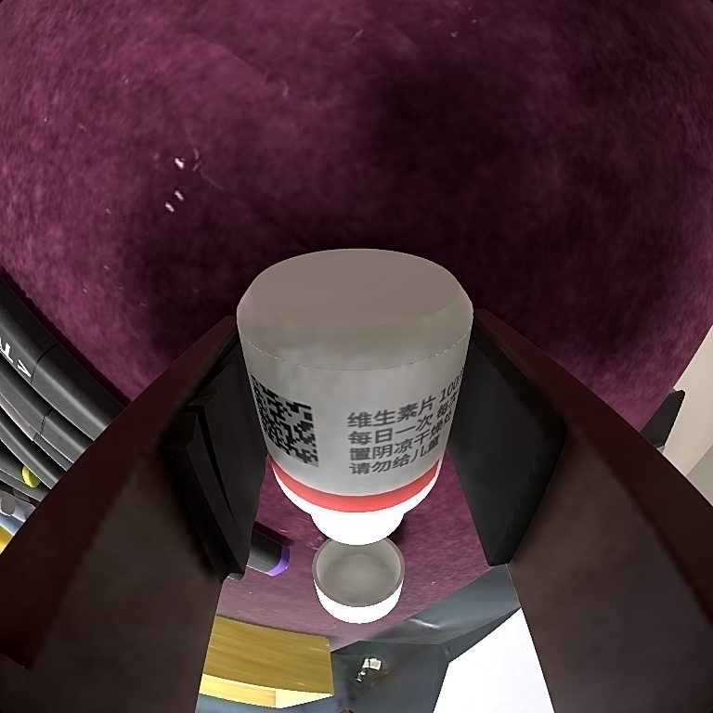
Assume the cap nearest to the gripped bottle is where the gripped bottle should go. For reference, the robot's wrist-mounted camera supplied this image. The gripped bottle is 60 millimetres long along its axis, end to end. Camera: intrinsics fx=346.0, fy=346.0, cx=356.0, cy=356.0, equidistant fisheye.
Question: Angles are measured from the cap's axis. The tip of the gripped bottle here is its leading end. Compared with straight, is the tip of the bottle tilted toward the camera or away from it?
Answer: The tip is tilted 5.7° away from the camera.
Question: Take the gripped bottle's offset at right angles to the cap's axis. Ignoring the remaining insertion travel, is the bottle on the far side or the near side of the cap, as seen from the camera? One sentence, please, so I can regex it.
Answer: It is on the far side.
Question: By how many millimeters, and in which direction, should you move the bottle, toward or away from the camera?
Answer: 2 mm toward the camera
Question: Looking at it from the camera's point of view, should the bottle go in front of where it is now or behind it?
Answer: front
